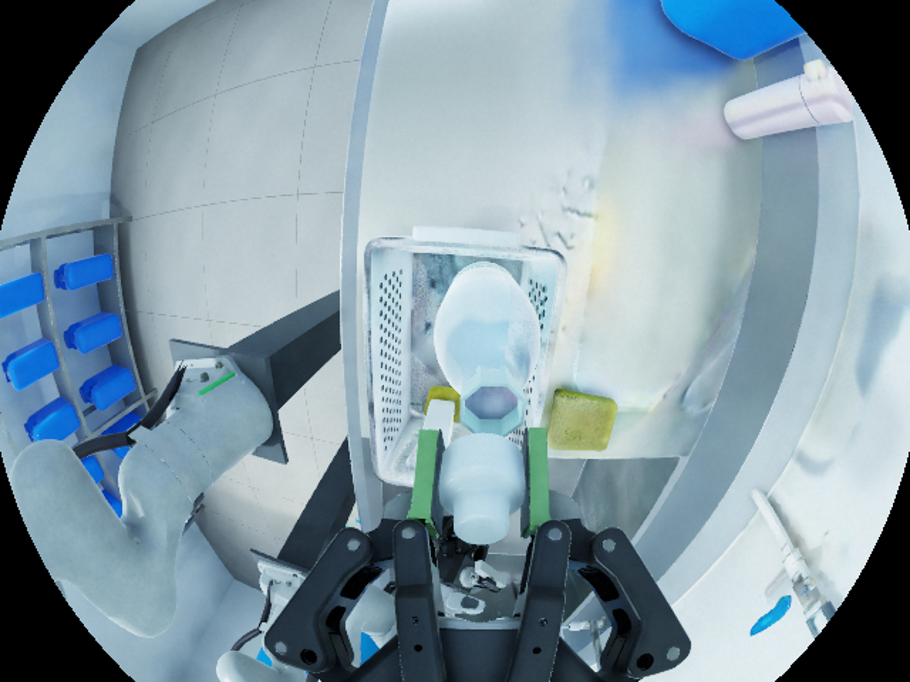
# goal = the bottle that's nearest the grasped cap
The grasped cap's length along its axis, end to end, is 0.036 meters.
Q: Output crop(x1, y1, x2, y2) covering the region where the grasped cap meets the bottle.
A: crop(350, 350, 620, 620)
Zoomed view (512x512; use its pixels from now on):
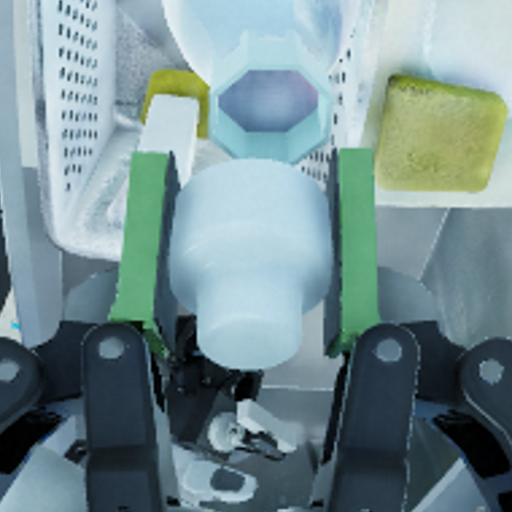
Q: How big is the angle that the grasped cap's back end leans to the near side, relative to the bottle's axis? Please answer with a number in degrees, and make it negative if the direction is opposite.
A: -3
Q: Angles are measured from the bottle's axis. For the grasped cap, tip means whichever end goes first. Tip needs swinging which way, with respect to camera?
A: Away from the camera.
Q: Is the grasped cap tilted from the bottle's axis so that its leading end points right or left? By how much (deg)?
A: 0°
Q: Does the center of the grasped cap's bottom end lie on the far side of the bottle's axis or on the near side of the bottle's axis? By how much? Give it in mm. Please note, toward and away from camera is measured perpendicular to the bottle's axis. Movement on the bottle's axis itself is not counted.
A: Far side, 18.9 mm
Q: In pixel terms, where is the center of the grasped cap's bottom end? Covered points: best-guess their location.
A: (251, 214)
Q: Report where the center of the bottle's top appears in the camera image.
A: (270, 119)
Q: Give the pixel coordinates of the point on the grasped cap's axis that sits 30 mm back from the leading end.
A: (249, 321)
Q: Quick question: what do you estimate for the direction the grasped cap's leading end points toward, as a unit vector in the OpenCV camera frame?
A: [0.07, -0.38, 0.92]
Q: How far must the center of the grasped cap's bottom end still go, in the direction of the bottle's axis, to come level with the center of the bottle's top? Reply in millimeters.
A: 10.1 mm
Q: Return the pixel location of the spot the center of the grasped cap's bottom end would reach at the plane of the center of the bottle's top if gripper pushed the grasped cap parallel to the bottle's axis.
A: (251, 186)
